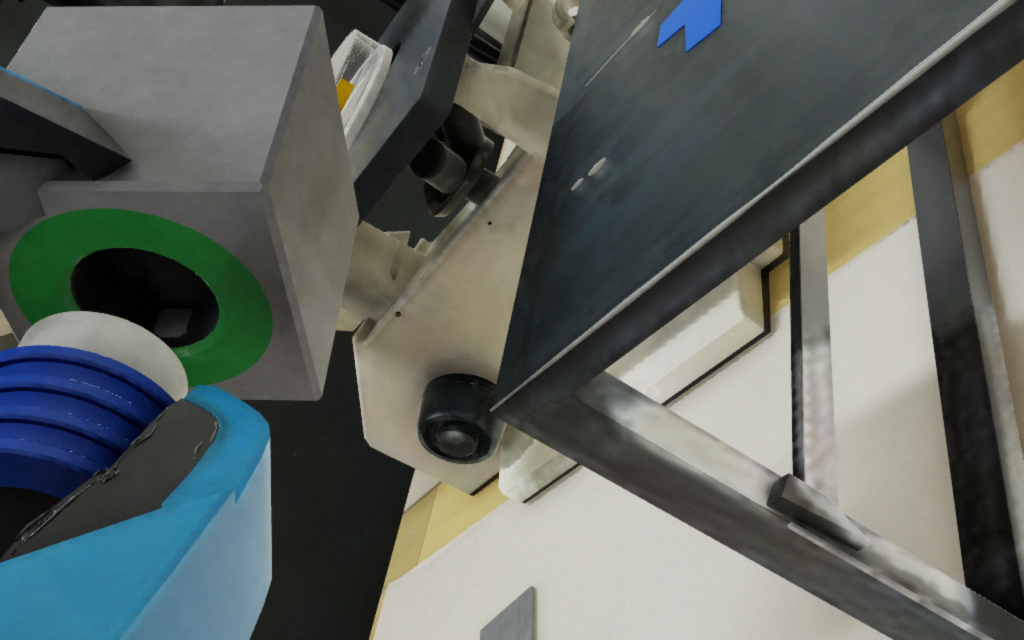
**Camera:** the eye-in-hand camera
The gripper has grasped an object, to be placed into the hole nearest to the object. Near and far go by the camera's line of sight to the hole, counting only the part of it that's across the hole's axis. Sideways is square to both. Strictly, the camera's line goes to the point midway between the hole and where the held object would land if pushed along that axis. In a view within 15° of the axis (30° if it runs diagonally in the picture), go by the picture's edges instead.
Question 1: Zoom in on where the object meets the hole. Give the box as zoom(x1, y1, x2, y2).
zoom(0, 80, 560, 640)
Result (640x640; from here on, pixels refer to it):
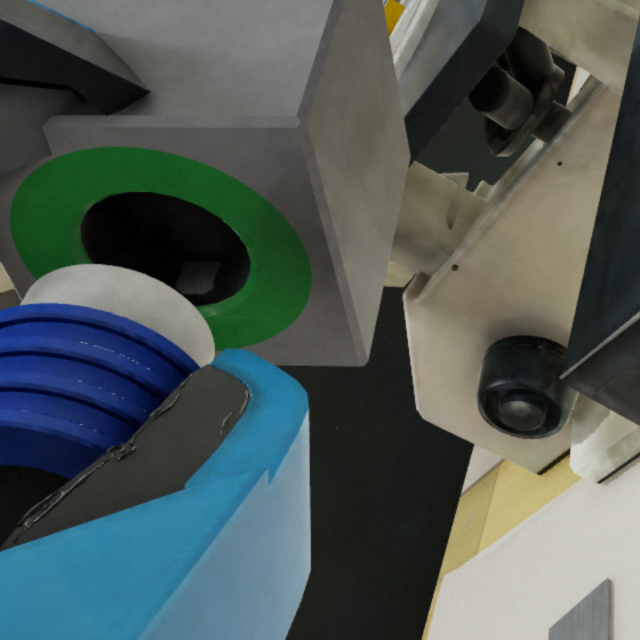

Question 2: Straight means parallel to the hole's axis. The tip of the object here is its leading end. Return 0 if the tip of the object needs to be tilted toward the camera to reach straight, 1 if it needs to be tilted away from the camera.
0

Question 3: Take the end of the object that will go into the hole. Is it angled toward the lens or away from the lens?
Away from the lens

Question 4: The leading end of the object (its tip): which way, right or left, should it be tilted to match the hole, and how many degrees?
Left, 3°

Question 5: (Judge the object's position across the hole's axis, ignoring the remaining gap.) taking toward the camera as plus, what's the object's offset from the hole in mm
+14.8 mm

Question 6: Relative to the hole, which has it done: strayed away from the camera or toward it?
toward
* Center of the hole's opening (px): (163, 257)
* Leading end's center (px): (121, 330)
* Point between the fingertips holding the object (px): (84, 427)
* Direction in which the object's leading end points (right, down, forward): [0.03, -0.67, 0.74]
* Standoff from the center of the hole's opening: 30.7 mm
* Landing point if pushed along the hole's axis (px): (168, 205)
